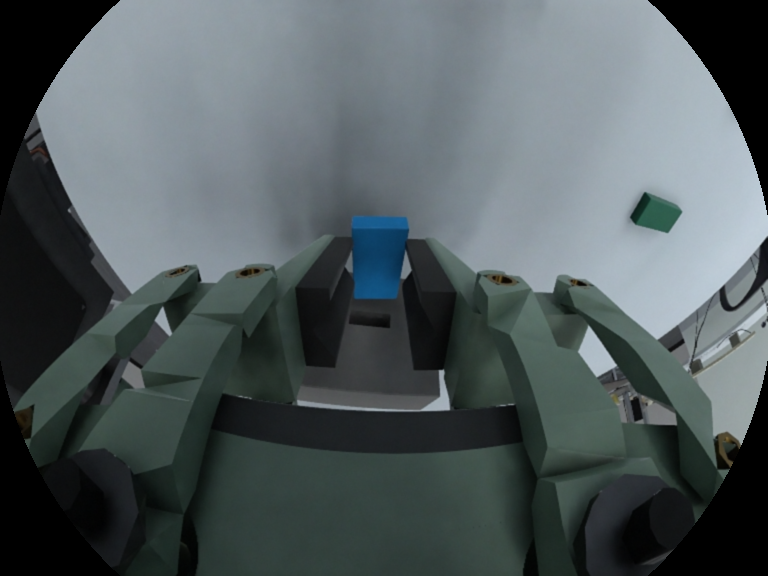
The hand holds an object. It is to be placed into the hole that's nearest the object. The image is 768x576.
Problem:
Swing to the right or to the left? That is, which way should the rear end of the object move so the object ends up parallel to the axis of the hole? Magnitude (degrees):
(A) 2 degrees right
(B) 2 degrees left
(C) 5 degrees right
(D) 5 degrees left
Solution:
C
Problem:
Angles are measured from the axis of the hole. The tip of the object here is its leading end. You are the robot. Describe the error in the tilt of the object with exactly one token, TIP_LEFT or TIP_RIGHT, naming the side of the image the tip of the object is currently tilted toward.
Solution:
TIP_RIGHT
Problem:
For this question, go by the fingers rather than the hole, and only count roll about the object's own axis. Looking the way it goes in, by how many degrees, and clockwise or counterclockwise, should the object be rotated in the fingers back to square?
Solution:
It should be rotated 4° clockwise back to square.
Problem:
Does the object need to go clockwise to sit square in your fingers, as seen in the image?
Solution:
Yes
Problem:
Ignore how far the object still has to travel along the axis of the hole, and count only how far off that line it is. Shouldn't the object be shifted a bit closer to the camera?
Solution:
Yes
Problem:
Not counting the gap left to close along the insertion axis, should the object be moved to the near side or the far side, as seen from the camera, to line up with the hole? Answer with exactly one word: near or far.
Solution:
near
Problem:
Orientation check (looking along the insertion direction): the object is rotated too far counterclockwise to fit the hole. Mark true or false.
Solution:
True
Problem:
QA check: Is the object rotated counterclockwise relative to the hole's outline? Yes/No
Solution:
Yes
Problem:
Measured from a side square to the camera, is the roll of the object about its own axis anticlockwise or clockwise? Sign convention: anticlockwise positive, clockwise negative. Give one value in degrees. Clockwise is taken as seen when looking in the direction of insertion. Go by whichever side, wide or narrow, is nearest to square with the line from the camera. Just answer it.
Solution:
5
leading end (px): [375, 293]
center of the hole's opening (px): [370, 319]
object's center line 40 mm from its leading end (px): [379, 230]
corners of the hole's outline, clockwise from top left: [350, 309], [390, 314], [390, 328], [348, 323]
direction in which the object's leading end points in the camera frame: [-0.07, 0.60, 0.80]
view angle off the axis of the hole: 30 degrees
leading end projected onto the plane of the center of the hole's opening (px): [370, 313]
